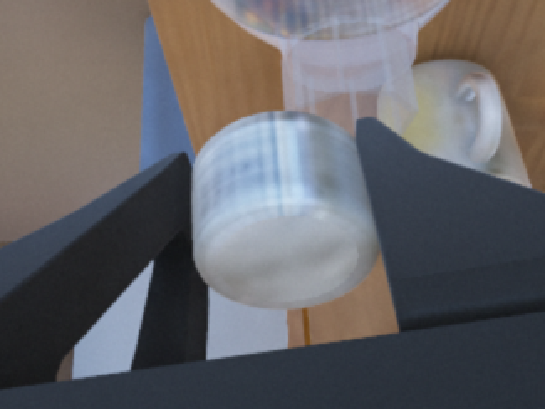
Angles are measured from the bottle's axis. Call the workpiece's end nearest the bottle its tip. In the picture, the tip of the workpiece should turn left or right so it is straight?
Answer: right
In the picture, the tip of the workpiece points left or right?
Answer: left
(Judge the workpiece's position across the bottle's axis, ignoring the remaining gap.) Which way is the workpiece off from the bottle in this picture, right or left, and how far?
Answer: Left, 13.4 mm
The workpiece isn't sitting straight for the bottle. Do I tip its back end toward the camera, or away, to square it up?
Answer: Away
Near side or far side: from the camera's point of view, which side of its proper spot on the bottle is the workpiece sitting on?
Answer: Near side
